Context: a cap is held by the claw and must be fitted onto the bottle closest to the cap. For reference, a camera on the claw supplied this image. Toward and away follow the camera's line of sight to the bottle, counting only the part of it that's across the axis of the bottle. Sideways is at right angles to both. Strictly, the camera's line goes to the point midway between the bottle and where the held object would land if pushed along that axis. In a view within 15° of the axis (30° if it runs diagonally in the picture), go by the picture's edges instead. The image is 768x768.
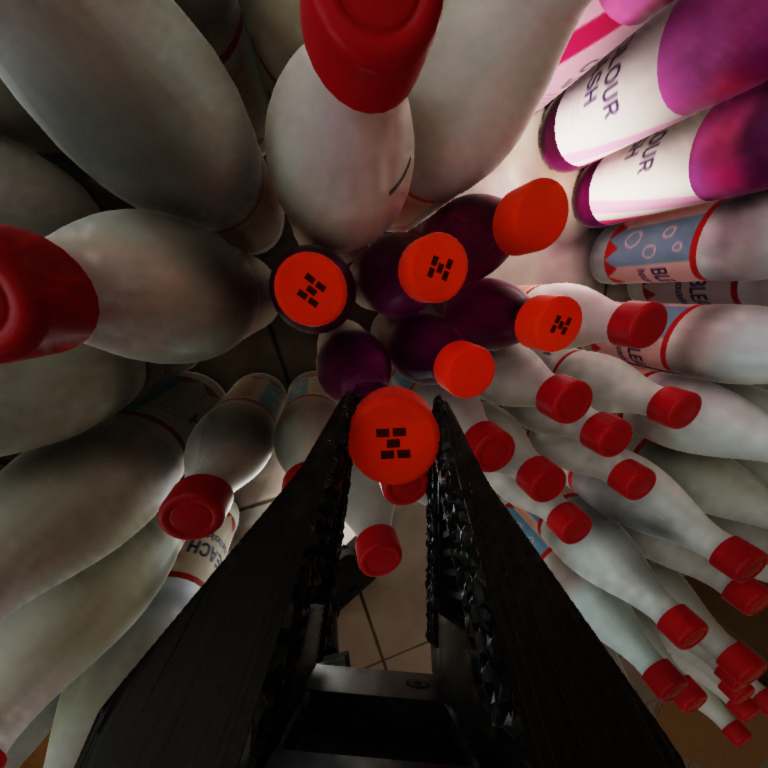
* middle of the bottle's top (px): (370, 401)
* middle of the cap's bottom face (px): (392, 427)
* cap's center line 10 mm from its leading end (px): (393, 436)
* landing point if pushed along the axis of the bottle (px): (373, 391)

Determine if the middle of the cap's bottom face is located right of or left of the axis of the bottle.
right

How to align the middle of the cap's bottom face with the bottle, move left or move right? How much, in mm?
3.6 mm left

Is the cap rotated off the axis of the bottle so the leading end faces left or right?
right

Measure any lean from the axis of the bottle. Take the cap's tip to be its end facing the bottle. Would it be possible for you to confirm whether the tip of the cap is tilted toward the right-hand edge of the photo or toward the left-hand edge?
It is tilted toward the right-hand edge.

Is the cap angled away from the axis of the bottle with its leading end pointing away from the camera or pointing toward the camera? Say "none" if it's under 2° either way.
away

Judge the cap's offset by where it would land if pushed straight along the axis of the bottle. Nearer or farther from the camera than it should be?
nearer

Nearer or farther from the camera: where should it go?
farther
